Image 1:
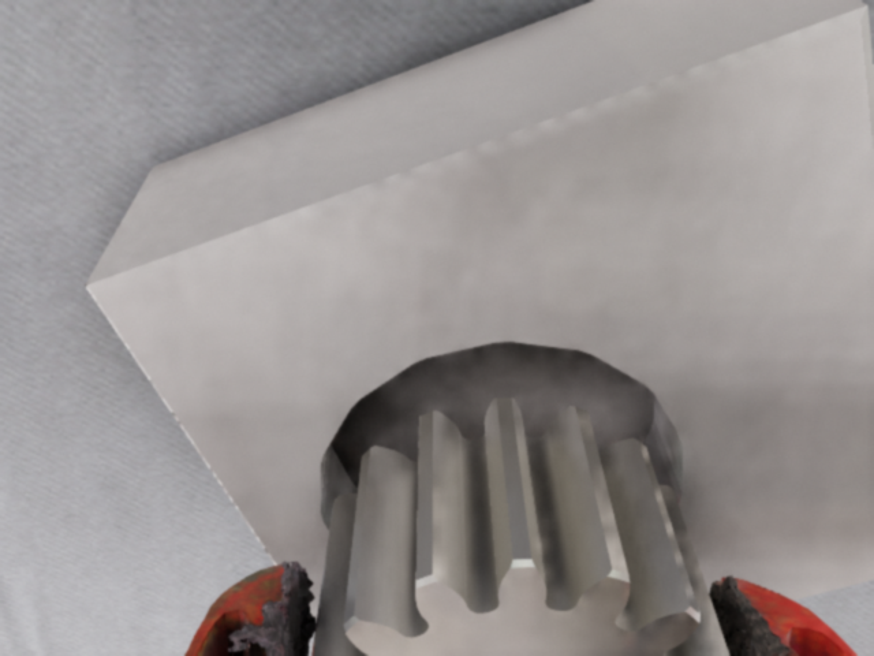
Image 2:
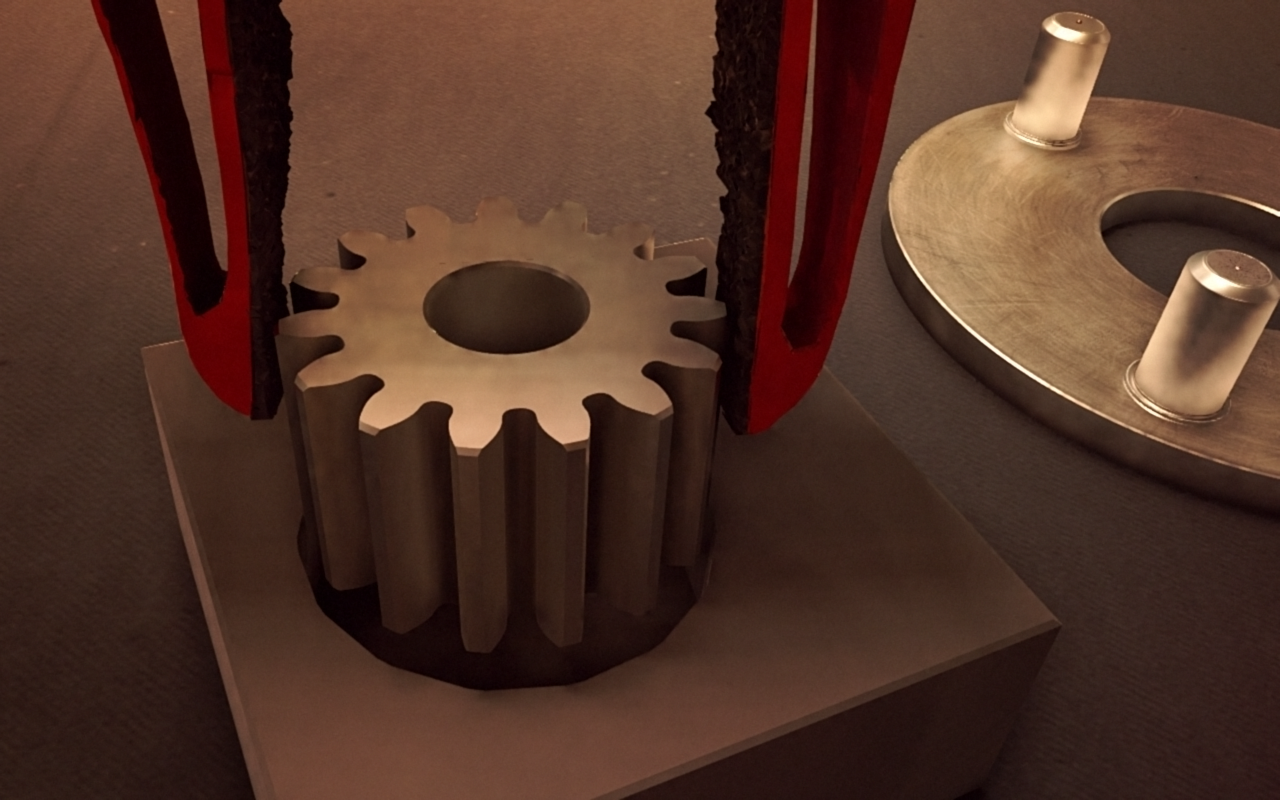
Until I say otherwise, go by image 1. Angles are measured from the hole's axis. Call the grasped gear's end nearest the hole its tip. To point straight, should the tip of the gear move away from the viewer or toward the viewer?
toward
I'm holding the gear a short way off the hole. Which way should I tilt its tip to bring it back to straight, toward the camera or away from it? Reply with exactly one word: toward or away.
toward
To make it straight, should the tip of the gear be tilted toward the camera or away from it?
The tip should be tilted 2.5° toward the camera.
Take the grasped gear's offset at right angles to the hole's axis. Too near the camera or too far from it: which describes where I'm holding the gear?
Too far from it.
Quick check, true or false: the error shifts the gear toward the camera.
False
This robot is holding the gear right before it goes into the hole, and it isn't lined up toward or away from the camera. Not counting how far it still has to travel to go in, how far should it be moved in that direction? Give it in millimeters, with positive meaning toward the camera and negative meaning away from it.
+2.2 mm
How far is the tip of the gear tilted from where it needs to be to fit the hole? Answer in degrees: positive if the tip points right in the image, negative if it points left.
+1.7°
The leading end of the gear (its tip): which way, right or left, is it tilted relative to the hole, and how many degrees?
Right, 1.7°
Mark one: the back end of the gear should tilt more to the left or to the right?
right
